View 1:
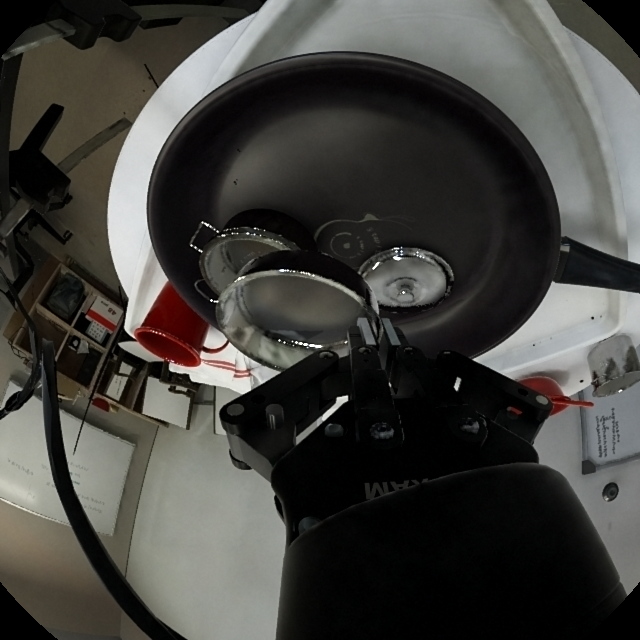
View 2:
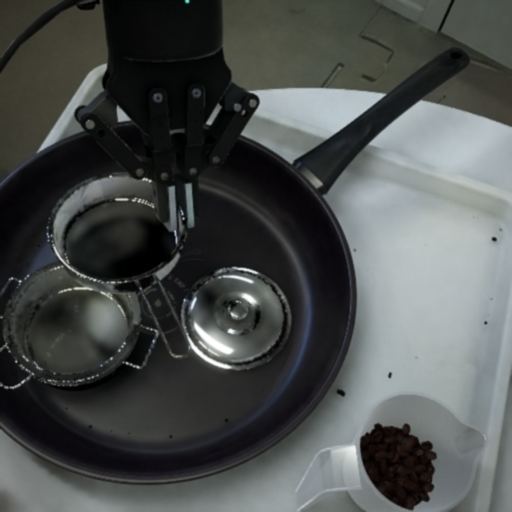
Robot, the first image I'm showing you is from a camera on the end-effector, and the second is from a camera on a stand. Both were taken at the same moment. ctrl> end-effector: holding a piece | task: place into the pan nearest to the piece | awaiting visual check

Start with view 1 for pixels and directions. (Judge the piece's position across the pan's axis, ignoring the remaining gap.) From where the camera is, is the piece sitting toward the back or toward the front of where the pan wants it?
front

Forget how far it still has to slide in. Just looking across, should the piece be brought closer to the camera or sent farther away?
farther away

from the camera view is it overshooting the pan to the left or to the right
to the left

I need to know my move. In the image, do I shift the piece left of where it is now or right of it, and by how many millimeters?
Right of it, 23.7 mm

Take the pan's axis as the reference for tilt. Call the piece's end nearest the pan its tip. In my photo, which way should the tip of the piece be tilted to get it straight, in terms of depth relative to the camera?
Toward the camera
